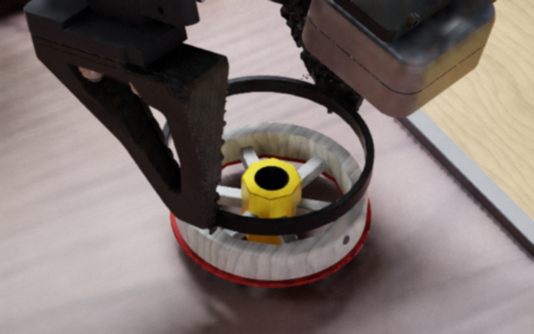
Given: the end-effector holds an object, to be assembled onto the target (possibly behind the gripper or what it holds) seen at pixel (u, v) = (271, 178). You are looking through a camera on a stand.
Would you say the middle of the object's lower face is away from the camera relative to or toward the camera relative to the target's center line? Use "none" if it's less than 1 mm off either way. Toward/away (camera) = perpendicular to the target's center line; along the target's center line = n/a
Away
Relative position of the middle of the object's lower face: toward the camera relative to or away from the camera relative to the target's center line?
Away
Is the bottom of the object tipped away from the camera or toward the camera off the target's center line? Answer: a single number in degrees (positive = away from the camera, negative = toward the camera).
0
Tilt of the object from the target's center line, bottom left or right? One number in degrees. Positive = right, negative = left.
-1
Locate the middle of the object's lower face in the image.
[266, 159]
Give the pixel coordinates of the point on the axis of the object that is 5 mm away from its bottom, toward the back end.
[267, 148]
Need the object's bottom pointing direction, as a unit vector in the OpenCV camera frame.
[-0.04, 0.72, 0.70]
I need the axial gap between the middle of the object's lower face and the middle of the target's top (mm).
7 mm
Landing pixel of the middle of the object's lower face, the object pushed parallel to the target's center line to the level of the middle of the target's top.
[266, 173]
